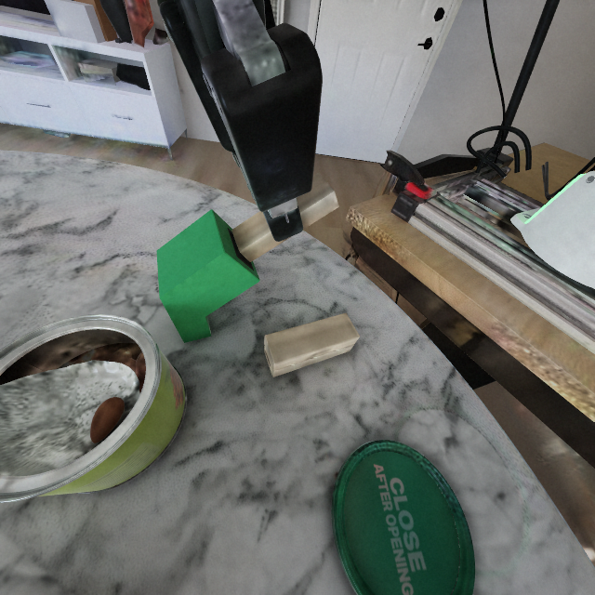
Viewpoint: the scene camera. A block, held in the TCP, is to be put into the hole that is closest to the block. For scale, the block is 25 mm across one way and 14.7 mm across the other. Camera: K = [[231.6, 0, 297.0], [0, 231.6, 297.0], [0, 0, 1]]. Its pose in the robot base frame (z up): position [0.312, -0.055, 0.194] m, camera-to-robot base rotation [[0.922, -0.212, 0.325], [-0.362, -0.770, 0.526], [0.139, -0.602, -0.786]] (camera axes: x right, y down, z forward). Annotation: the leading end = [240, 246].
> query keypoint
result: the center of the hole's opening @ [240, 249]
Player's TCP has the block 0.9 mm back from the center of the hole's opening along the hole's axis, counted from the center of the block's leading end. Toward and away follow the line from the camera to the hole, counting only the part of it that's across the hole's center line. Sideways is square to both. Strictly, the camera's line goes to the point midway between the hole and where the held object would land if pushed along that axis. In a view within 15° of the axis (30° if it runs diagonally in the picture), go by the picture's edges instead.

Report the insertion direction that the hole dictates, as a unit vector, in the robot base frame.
[-0.82, 0.00, -0.57]

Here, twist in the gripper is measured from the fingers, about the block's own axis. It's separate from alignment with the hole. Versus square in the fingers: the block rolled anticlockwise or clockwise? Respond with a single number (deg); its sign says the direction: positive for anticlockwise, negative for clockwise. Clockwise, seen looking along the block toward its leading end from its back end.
1

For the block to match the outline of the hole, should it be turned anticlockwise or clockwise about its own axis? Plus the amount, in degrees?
Clockwise, 1°

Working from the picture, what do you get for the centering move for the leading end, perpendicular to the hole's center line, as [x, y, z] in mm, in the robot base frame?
[0.2, -2.3, -0.2]

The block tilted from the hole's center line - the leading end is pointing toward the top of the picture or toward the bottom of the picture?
Up

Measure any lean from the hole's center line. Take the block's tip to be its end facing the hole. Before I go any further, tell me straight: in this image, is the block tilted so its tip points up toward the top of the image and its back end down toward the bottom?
Yes

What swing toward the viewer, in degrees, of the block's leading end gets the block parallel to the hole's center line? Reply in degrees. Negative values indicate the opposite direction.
-2

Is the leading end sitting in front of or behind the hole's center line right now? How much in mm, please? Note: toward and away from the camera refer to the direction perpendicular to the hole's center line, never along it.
Can't tell exactly from this view: probably between 8.0 mm in front and 4.0 mm behind. I'd look again from closer, or from another side.
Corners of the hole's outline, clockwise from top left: [229, 230], [243, 243], [252, 267], [237, 255]
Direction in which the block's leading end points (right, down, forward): [-0.86, 0.50, 0.14]
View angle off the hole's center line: 75°
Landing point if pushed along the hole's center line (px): [239, 246]
